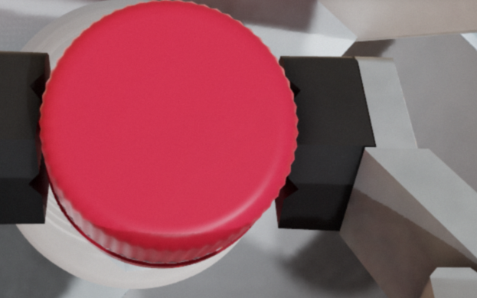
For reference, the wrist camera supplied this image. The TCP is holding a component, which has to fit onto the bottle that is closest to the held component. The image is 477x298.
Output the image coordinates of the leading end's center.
(160, 152)

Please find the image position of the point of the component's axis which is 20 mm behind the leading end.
(169, 120)

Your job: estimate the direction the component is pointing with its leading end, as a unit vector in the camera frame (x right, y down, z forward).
[-0.02, 0.27, 0.96]

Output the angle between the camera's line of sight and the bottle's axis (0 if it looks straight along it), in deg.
9°

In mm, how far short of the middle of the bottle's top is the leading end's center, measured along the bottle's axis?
Can't tell exactly from nearly end-on: probably 0 to 9 mm. A look from the side would settle it.

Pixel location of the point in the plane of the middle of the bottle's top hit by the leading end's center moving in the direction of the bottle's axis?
(158, 149)

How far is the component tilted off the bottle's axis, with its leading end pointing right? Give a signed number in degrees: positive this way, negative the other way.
1

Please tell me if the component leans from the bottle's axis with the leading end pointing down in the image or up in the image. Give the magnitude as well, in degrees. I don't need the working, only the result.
Down, 17°

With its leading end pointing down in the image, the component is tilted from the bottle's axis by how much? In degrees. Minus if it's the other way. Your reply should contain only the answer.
17

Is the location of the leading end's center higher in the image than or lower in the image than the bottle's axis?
Higher

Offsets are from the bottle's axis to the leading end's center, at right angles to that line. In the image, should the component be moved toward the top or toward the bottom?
Bottom
